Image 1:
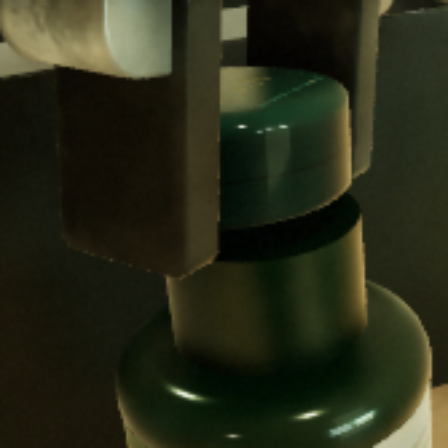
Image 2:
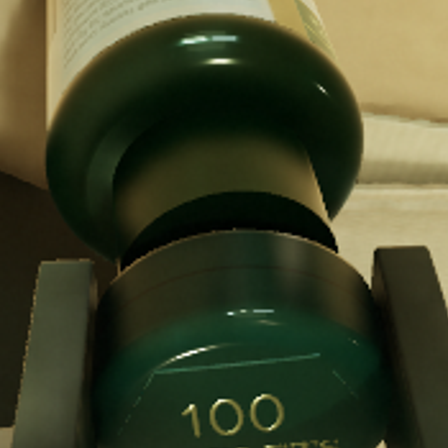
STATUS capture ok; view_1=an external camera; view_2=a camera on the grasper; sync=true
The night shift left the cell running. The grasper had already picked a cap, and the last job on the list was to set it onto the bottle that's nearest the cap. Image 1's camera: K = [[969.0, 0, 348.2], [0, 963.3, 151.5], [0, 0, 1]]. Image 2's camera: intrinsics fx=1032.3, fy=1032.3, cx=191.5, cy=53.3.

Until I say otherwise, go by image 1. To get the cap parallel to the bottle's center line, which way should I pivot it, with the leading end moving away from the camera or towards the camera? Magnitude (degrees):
away, 5°
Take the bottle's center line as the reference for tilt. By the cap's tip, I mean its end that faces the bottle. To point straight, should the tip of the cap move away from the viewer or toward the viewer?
away
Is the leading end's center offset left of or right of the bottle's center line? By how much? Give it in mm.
left, 5 mm
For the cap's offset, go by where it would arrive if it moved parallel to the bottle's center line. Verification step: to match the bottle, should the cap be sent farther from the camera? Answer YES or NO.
NO
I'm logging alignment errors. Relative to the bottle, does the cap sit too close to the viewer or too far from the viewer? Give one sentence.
It sits too far from the viewer.
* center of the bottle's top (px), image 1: (260, 216)
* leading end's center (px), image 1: (225, 188)
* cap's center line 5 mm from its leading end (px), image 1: (222, 157)
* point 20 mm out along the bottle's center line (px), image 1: (248, 92)
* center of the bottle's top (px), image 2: (229, 275)
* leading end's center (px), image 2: (234, 327)
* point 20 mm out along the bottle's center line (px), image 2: (253, 395)
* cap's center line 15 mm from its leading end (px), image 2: (243, 422)
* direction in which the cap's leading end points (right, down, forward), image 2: [-0.04, -0.58, 0.81]
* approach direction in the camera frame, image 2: [-0.12, -0.55, 0.83]
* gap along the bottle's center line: 4 mm
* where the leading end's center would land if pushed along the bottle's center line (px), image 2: (230, 306)
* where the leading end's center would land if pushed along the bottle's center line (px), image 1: (227, 210)
